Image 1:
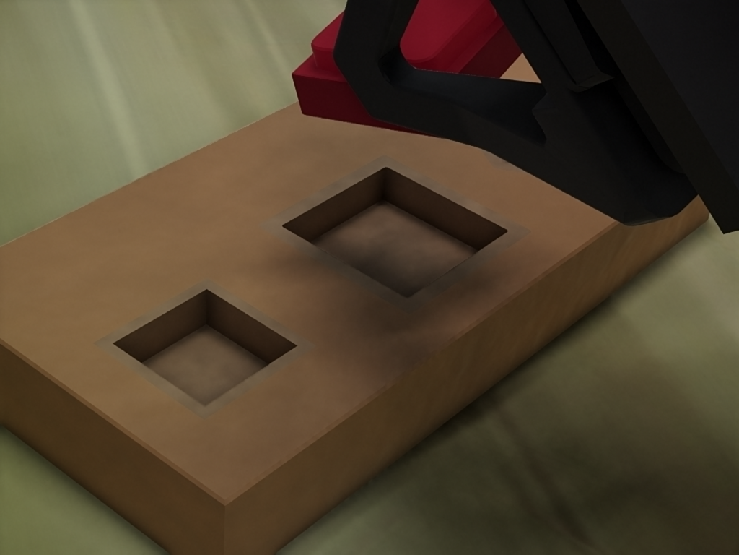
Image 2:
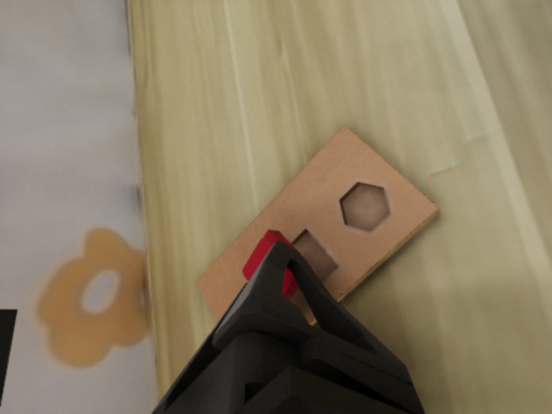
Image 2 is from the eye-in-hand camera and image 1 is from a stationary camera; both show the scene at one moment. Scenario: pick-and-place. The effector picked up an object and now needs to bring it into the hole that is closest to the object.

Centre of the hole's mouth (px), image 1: (395, 228)
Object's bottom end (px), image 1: (415, 83)
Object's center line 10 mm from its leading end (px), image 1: (405, 37)
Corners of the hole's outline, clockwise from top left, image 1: (280, 225), (386, 166), (509, 230), (407, 298)
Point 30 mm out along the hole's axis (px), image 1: (409, 100)
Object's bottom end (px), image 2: (281, 269)
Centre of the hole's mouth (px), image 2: (304, 263)
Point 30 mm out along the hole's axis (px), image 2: (285, 264)
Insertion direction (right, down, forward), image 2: [0.45, 0.14, 0.88]
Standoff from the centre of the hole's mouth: 35.3 mm
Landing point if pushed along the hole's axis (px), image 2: (304, 268)
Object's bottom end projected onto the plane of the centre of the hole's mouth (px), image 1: (398, 236)
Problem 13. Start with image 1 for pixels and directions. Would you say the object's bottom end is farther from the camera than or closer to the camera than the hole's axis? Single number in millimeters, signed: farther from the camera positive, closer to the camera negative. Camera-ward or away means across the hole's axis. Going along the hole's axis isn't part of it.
-2.9
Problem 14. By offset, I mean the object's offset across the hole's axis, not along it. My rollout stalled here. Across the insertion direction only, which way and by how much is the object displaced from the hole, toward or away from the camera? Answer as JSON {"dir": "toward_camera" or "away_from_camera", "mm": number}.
{"dir": "toward_camera", "mm": 2.9}
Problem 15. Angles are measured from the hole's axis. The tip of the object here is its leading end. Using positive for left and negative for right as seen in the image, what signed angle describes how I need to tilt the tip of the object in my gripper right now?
16°
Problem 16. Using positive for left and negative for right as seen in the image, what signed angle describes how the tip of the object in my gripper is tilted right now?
-16°
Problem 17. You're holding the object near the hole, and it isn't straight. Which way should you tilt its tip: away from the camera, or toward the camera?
toward
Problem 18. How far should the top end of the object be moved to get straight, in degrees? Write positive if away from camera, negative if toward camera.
+3°
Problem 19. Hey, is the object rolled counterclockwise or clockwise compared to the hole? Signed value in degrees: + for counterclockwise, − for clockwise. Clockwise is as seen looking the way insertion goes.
+8
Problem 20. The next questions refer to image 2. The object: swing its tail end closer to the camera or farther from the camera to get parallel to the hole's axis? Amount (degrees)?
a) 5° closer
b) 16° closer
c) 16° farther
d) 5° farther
b
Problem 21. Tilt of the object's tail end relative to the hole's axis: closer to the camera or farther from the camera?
Farther
